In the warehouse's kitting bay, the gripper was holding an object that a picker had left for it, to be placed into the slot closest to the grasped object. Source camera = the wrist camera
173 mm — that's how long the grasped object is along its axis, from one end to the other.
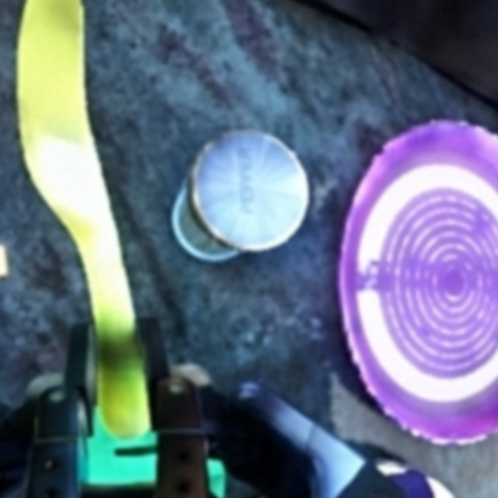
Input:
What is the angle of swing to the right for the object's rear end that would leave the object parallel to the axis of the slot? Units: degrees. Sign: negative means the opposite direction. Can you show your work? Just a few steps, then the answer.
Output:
Leading end at (130, 436)
50 mm back along its center line: (112, 344)
If it were straight, that would be at (118, 342)
The difference has a component of 6.0 px to the left
At about 2.8 px/mm, that's 6.0 / 2.8 = 2.1 mm
Its rear end leans asin(2.1 / 50) = 2° that way, so its leading end points to the right
Answer: 2
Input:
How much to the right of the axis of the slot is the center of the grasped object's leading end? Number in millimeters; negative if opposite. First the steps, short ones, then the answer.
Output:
Leading end at (130, 436), slot at (139, 451)
Gap along the axis ≈ 13.8 mm
Pushed straight in, it lands at (132, 457)
Its miss has a component of 7.8 px to the left
Scale that way ≈ 2.26 px/mm
Offset = 7.8 / 2.26 = 3.5 mm
Answer: -3.5
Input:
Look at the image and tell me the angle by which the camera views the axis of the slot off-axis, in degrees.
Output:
41
